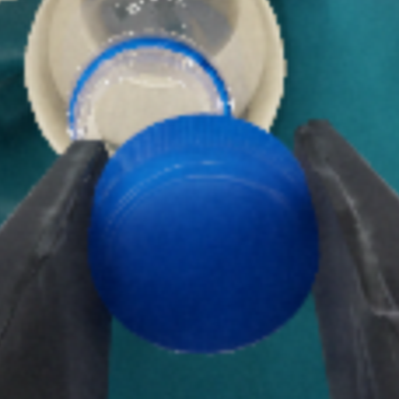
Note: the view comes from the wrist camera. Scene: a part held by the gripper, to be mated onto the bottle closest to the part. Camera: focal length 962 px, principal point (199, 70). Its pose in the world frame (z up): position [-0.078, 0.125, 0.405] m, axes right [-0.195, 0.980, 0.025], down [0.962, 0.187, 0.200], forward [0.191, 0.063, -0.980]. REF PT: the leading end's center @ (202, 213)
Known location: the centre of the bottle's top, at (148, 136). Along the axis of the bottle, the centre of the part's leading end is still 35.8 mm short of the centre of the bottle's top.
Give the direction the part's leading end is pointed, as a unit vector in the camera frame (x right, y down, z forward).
[-0.02, -0.34, 0.94]
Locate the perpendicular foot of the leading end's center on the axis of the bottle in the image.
(141, 204)
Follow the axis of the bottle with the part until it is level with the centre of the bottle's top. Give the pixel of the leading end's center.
(196, 143)
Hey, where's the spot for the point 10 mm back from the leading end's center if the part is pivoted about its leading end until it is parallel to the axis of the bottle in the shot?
(204, 240)
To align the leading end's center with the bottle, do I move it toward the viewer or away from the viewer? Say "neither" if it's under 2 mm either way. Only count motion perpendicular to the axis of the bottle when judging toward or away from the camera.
neither
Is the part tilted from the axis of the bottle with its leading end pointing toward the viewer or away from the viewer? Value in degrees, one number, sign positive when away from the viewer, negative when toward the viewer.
-8
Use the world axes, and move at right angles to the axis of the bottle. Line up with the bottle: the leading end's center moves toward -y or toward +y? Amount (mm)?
-y, 8.6 mm
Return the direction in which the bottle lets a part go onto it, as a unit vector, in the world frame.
[0.00, 0.00, -1.00]
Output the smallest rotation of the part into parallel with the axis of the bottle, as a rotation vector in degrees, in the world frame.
[1, -8, 0]
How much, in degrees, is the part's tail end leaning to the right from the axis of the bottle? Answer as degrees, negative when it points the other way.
0
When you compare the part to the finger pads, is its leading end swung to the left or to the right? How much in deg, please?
Left, 1°
